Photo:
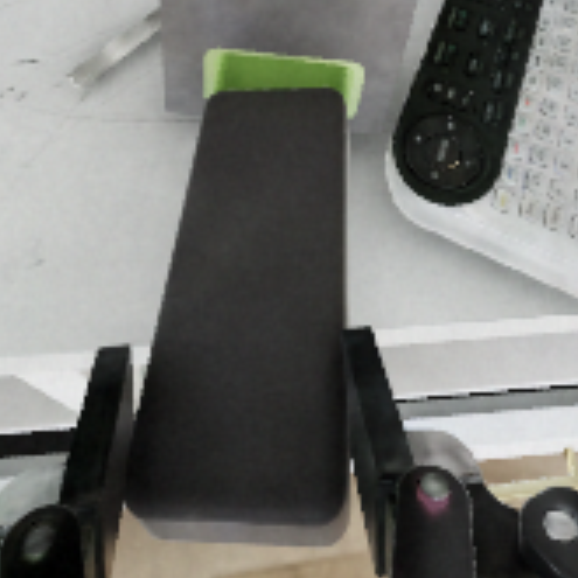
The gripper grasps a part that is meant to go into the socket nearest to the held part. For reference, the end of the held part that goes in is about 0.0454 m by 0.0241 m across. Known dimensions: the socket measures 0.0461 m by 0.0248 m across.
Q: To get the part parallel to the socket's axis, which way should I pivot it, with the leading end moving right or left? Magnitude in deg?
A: 0°
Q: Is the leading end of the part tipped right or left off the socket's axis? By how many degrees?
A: 0°
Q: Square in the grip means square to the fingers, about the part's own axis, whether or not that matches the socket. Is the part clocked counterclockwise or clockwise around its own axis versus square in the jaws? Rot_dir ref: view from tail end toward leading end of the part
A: Counterclockwise
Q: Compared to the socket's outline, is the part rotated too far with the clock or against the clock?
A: against
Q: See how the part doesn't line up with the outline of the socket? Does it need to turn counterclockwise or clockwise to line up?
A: clockwise
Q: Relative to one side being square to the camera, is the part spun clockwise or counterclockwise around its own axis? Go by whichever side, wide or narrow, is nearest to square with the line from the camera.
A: Counterclockwise
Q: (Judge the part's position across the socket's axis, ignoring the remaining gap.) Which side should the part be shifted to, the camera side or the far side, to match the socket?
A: The camera side, 5 mm.
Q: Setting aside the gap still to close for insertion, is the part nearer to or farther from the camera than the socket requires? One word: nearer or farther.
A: farther
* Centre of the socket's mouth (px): x=282, y=85
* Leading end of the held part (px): x=279, y=107
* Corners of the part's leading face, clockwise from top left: x=213, y=86, x=338, y=83, x=343, y=127, x=224, y=129
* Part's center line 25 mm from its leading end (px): x=272, y=172
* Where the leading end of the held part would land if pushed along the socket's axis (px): x=280, y=94
